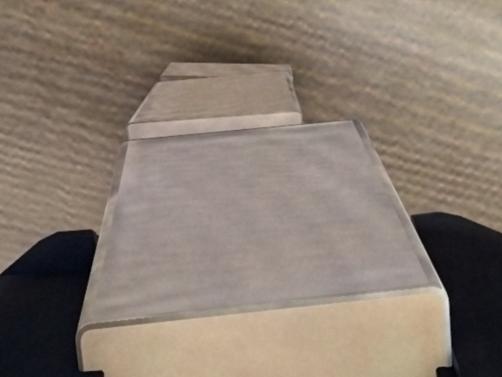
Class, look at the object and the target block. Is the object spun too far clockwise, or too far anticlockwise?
anticlockwise

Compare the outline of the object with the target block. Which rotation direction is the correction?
Clockwise

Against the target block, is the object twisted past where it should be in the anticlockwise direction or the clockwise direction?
anticlockwise

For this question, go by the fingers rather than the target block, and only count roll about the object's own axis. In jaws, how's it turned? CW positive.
-2°

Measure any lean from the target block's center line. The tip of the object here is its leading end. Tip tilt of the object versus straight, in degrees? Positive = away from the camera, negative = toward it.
-8°

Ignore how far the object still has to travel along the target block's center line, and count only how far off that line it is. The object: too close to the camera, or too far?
Too close

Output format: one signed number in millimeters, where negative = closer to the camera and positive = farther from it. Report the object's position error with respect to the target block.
-7.6

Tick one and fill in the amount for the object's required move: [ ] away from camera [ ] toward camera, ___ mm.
Away from camera, 7.6 mm

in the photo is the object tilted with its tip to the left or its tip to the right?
left

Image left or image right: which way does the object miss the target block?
Image right

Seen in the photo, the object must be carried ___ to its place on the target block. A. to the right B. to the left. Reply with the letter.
B

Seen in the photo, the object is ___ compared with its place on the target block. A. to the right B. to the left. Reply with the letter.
A
